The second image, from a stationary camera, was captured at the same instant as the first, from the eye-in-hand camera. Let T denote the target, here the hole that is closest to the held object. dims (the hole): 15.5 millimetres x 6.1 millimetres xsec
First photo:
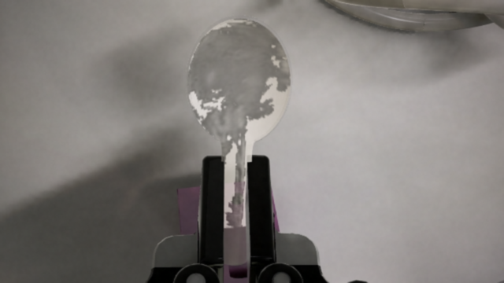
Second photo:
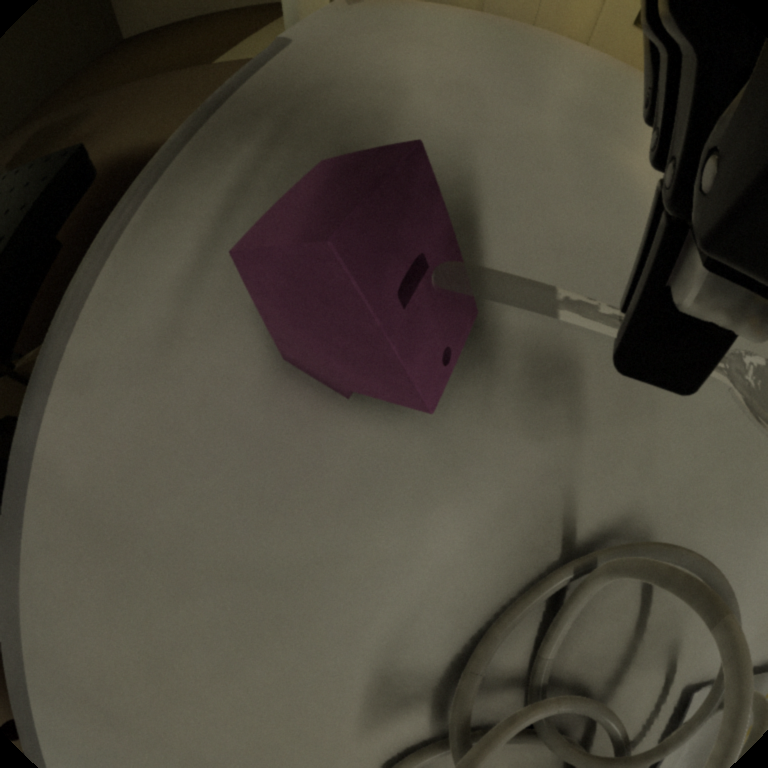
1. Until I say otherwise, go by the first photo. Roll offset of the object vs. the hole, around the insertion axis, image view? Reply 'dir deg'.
cw 9

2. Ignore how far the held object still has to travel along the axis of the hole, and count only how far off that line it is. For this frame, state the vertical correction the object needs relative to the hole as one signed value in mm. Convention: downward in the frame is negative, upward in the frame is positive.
-2.1 mm

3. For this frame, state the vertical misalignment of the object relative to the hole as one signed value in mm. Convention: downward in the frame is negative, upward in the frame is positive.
+2.1 mm

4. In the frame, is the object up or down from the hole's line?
It's up from the line in the frame.

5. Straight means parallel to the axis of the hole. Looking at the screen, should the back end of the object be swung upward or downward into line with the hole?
downward

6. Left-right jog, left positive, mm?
-6.2 mm

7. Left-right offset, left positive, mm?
6.2 mm

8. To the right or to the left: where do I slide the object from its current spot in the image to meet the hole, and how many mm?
To the right, 6.2 mm
